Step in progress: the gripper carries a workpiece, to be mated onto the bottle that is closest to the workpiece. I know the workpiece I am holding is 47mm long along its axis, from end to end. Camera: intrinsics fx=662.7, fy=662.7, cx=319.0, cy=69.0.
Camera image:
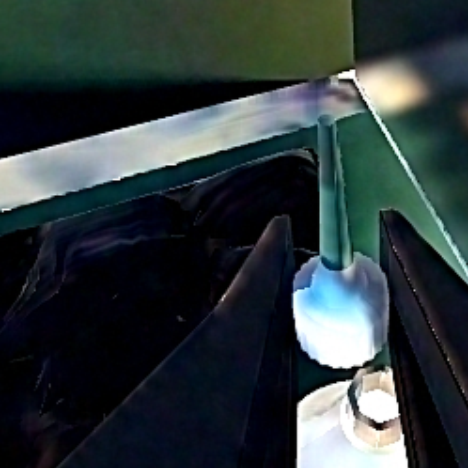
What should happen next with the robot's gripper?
Tilt the workpiece's back end 4° to the right, pivoting on its lower end. Move the workpiece 8 mm to the right and 2 mm nearer to the camera. Then push it straight on.
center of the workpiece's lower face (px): (342, 323)
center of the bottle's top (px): (380, 395)
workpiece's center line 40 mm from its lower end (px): (329, 156)
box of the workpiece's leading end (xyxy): [294, 281, 390, 369]
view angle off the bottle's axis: 25°
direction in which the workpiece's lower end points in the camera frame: [0.06, 0.79, 0.61]
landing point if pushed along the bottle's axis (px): (339, 380)
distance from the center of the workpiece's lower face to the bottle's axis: 8 mm
